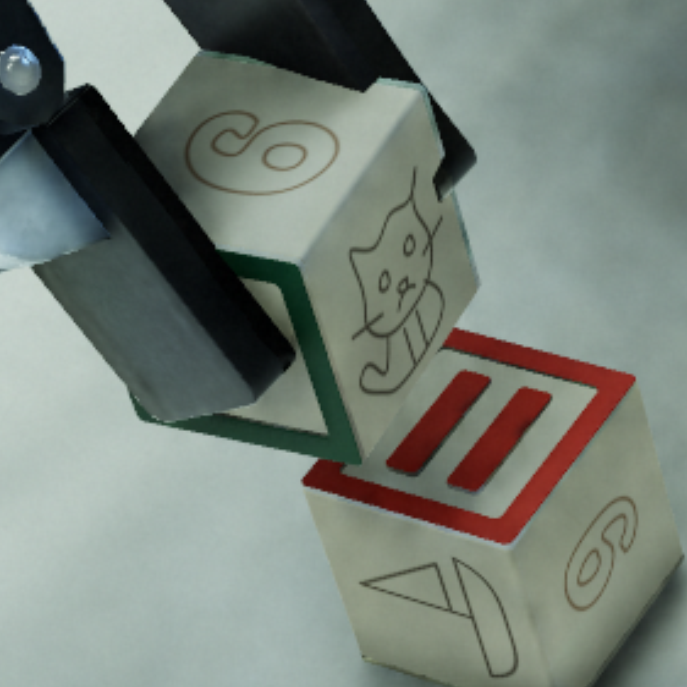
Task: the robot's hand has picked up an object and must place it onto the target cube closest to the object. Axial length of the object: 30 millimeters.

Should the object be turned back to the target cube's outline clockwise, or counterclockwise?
clockwise
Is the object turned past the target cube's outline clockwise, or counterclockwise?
counterclockwise
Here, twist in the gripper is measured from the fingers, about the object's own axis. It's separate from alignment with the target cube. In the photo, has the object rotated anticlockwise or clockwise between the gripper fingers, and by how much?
It has rotated 9° anticlockwise between the fingers.
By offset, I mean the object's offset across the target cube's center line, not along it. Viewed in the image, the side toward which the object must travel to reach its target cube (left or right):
Right
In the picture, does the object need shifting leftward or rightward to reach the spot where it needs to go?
It needs shifting rightward.
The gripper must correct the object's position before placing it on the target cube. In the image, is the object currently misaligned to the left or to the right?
To the left
